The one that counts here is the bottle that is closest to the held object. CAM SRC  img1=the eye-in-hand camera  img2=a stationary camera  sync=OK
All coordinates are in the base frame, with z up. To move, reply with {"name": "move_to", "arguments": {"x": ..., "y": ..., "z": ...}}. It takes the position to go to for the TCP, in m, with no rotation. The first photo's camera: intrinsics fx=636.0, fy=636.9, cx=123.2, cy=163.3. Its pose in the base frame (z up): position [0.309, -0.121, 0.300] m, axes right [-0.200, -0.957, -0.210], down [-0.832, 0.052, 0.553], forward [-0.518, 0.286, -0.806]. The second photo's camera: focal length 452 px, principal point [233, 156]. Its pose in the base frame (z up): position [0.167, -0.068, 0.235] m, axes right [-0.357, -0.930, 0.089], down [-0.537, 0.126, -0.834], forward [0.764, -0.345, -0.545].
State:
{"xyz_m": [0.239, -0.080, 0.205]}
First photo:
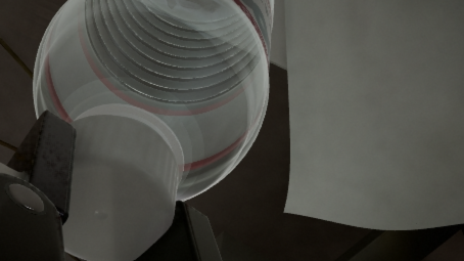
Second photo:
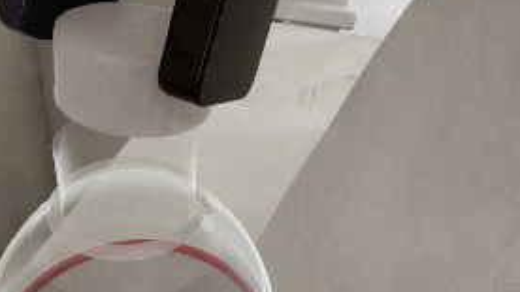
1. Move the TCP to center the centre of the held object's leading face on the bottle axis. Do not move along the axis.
{"name": "move_to", "arguments": {"x": 0.231, "y": -0.077, "z": 0.205}}
